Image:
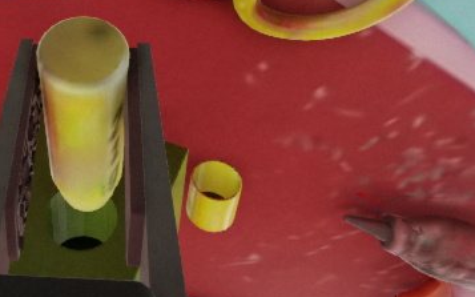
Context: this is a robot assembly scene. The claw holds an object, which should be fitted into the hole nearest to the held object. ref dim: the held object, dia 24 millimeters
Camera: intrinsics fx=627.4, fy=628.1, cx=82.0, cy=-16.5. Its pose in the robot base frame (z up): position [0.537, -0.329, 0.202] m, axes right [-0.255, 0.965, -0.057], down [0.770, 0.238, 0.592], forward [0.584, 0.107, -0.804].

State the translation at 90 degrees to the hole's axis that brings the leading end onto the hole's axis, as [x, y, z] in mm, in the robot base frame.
[0.9, -3.0, -4.2]
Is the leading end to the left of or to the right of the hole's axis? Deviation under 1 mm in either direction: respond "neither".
Right
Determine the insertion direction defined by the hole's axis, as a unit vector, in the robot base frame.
[0.96, 0.28, 0.00]
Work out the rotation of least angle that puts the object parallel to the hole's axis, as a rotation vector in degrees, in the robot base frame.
[3, -11, 1]
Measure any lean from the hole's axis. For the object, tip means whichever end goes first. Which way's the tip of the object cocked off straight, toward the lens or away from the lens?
Away
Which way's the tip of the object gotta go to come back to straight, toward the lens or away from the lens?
Toward
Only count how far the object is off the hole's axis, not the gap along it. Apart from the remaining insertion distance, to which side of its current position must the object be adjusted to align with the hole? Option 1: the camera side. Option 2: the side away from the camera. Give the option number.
2
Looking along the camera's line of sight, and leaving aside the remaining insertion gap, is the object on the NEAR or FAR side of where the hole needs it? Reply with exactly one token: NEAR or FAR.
NEAR
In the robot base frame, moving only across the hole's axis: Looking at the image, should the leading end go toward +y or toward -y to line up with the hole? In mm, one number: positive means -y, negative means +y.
3.0
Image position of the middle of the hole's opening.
[80, 216]
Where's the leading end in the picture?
[87, 187]
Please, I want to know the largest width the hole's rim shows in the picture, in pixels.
73
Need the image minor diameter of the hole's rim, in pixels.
65
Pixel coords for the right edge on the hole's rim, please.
[117, 214]
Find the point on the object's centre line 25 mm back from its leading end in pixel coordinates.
[86, 154]
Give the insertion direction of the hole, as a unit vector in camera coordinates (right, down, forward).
[0.02, 0.81, 0.59]
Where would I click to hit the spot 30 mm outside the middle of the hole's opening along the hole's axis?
[78, 166]
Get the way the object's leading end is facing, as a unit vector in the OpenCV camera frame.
[0.02, 0.67, 0.74]
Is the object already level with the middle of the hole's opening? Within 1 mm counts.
No
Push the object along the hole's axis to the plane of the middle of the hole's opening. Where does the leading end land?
[88, 226]
